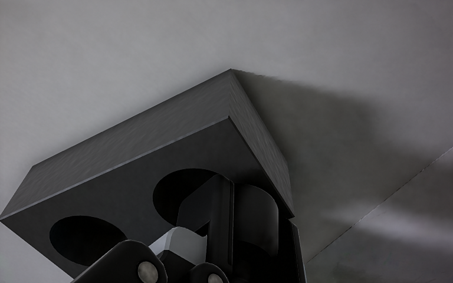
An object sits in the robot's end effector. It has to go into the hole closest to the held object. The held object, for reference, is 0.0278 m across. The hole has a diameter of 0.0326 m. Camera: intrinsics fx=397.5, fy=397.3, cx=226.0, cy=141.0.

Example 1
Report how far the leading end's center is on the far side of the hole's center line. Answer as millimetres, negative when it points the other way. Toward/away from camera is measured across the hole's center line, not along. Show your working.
Leading end at (239, 207), hole at (196, 202)
Gap along the axis ≈ 2.8 mm
Pushed straight in, it lands at (239, 202)
Its miss has a component of 2.5 px closer to the camera
Scale that way ≈ 1.93 px/mm
Offset = 2.5 / 1.93 = 1.3 mm
Answer: -1.3
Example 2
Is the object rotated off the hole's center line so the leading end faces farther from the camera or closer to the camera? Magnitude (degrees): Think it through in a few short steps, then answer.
If it were straight, the object would be seen about 46° from end-on
It's seen about 51° from end-on
Its back end leans 51 - 46 = 5° farther from the camera, so its leading end points closer to the camera
Answer: closer, 5°
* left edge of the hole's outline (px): (152, 199)
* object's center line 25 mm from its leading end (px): (233, 269)
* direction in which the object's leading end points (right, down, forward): [0.10, -0.65, 0.75]
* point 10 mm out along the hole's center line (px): (194, 222)
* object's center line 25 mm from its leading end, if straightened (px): (239, 266)
